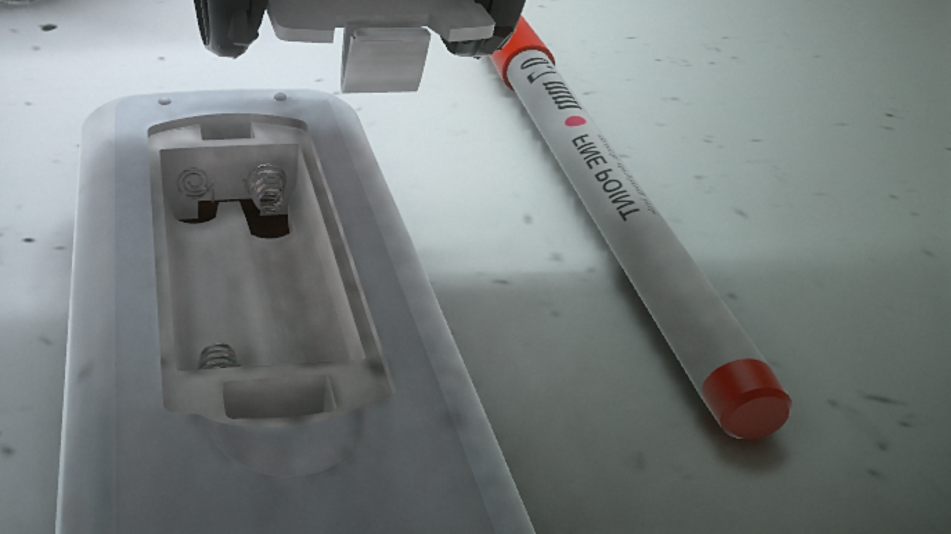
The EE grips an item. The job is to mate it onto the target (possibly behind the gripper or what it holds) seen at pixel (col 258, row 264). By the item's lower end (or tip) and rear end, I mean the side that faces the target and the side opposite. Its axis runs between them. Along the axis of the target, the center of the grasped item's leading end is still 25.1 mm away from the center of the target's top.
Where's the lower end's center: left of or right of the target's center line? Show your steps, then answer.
Lower end at (378, 91), target at (258, 264)
Gap along the axis ≈ 25.1 mm
Pushed straight on, it lands at (363, 265)
Its miss has a component of 104.9 px right
Scale that way ≈ 7.78 px/mm
Offset = 104.9 / 7.78 = 13.5 mm
Final answer: right
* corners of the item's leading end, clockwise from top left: (339, 87), (412, 85), (417, 95), (343, 96)
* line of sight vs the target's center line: 53°
